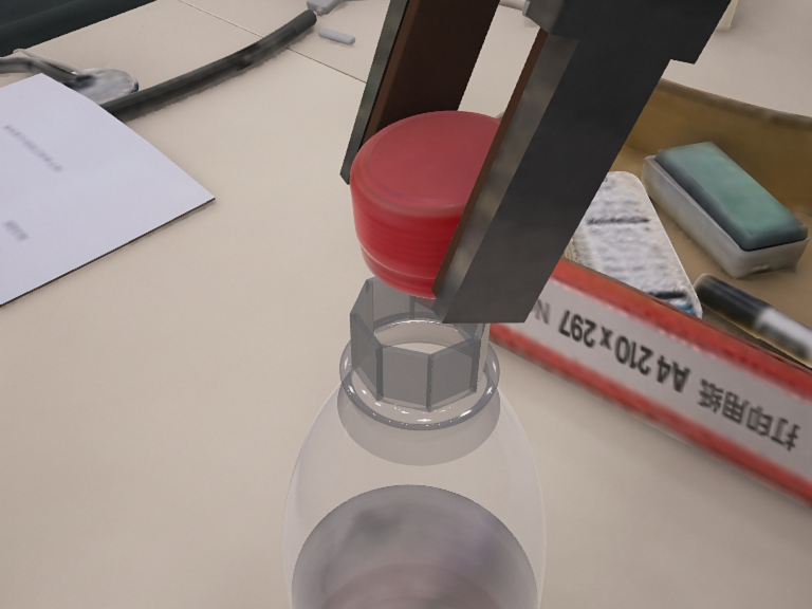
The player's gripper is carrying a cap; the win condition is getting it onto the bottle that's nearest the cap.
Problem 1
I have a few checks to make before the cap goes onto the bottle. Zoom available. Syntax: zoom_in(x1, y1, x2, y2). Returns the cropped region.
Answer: zoom_in(230, 70, 560, 400)
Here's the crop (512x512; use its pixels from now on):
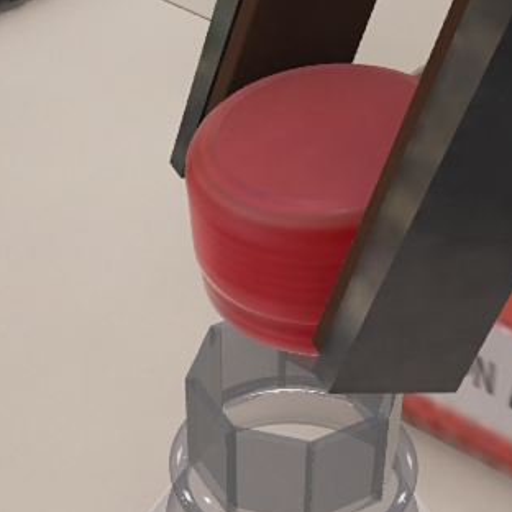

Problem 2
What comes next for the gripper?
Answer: Swing the cap's top 5.9 deg right and 2.2 deg to the far side, pivoting on its lower end. Shift the cap 4.4 mm left and 2.2 mm to the near side. Then push it straight on.

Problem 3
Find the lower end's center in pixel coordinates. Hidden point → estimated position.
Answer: [339, 263]

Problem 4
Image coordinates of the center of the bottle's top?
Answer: [297, 370]

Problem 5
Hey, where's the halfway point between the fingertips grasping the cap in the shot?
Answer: [305, 261]

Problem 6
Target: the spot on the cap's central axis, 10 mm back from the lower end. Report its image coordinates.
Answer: [334, 193]

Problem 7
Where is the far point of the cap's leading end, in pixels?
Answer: [341, 180]

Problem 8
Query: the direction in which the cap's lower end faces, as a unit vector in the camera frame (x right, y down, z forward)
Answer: [0.09, 0.72, 0.69]

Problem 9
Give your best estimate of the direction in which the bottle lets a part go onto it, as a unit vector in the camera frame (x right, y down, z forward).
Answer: [-0.01, 0.74, 0.67]

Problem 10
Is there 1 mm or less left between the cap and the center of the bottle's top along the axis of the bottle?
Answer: no

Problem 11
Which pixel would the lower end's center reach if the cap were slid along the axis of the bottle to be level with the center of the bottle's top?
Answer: [334, 360]
